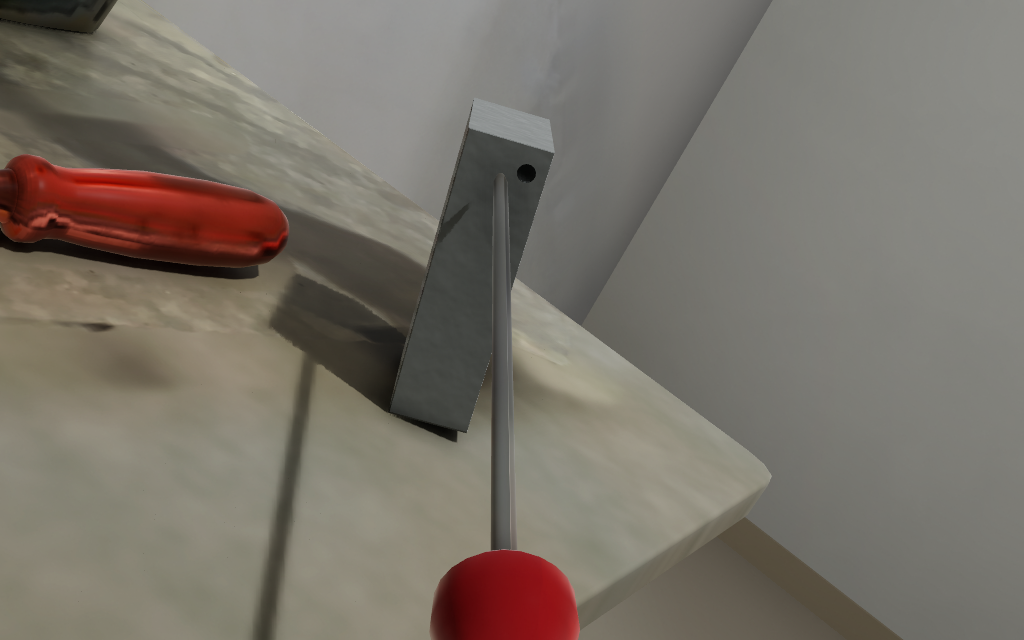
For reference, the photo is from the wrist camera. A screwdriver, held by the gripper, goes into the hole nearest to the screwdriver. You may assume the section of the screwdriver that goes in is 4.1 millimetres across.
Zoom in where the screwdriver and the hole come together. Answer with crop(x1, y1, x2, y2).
crop(450, 120, 570, 240)
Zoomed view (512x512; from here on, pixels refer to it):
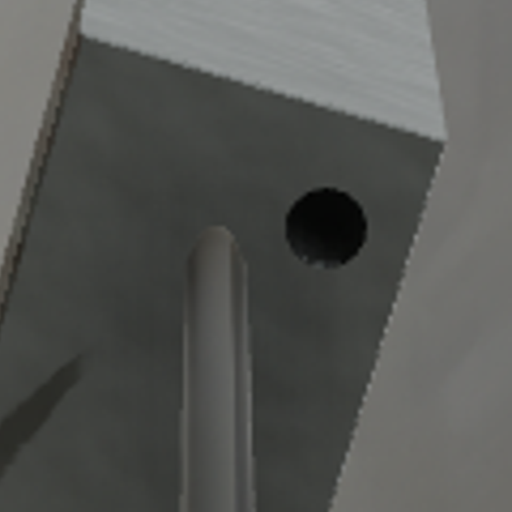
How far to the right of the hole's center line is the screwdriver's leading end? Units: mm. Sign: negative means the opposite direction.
-7
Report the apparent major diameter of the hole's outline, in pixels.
82 px
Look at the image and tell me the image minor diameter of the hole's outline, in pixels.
79 px
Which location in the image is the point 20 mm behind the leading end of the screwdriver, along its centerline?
[215, 353]
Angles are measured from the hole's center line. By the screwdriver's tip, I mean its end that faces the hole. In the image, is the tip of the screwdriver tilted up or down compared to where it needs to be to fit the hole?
up
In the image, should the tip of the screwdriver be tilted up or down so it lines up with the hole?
down
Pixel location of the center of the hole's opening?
[326, 228]
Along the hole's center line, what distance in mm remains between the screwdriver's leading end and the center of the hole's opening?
Hard to tell when looking along the axis: roughly 0 to 16 mm. A look from the side would help.
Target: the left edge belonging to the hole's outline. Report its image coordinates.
[284, 228]
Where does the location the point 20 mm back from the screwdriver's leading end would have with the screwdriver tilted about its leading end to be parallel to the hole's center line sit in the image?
[211, 311]
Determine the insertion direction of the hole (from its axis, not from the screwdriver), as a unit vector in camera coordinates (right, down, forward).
[0.00, -0.36, 0.93]
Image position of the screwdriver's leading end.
[215, 232]
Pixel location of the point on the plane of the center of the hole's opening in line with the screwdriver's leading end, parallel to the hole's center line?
[215, 221]
